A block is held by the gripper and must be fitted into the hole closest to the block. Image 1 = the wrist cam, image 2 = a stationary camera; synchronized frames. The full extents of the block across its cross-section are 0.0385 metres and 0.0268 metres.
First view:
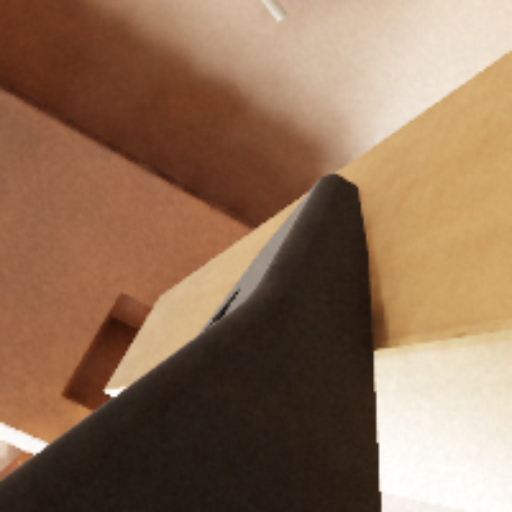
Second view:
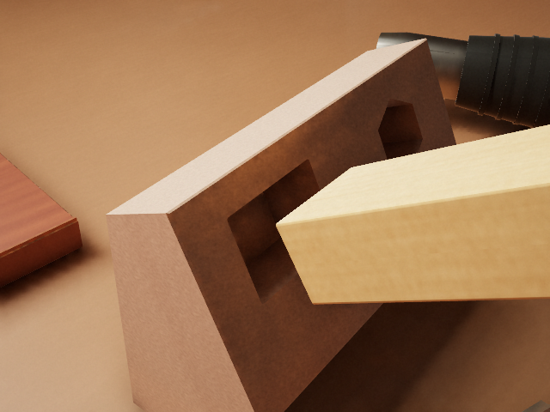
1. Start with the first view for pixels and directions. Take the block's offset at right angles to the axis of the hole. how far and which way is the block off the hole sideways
4.4 mm right

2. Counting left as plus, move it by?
4.4 mm

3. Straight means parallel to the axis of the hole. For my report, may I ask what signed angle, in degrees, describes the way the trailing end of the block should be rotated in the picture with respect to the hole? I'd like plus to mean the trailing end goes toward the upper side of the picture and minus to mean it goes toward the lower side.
+7°

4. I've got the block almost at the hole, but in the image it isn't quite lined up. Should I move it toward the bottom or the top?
top

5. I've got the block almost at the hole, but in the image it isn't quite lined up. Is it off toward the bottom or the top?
bottom

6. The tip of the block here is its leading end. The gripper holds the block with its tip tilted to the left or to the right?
The tip is tilted to the right.

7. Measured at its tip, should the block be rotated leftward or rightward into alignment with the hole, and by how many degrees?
Leftward, 2°
